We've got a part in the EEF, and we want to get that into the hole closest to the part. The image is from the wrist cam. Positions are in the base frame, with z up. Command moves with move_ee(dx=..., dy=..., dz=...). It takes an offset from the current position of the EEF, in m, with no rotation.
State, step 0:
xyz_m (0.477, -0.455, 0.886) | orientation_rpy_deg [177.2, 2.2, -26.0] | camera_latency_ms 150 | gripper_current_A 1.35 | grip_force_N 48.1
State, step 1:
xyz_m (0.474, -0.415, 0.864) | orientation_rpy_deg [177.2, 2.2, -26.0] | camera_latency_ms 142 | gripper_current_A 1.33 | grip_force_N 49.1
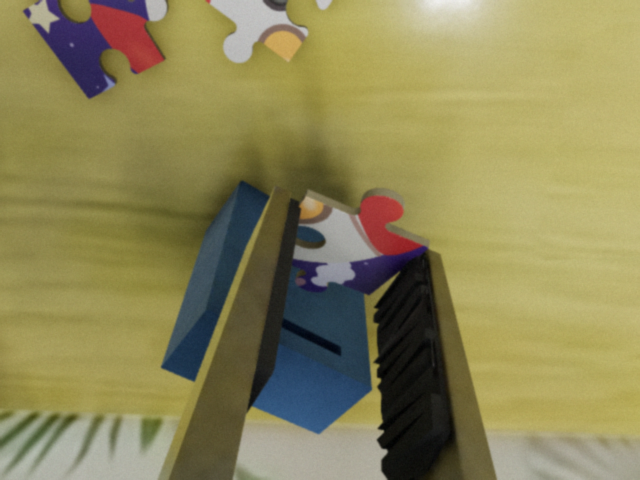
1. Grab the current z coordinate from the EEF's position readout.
0.864 m
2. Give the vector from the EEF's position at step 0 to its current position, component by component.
(-0.003, 0.040, -0.022)
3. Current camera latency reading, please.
142 ms
